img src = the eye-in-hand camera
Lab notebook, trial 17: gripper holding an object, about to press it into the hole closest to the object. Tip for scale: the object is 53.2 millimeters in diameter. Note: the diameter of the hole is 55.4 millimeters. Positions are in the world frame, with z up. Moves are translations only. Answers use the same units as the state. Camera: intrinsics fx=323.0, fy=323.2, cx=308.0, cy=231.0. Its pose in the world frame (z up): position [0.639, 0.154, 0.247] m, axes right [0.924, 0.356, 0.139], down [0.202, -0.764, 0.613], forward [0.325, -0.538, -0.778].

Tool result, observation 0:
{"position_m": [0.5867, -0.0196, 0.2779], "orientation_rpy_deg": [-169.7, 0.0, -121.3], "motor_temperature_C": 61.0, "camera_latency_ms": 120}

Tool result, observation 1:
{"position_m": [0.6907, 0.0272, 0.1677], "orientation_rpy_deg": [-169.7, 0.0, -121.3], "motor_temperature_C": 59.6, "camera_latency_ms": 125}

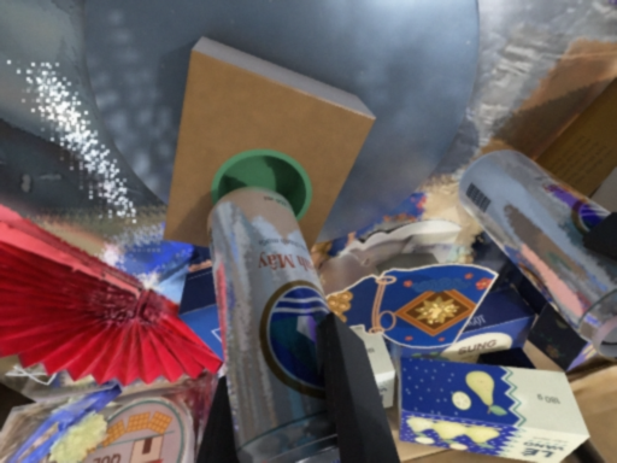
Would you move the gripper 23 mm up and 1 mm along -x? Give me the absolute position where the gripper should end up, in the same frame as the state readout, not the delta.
[0.6897, 0.0272, 0.1907]
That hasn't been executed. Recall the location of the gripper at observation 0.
[0.5867, -0.0196, 0.2779]
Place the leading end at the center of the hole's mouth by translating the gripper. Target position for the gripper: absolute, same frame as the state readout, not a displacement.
[0.6962, 0.0391, 0.1620]
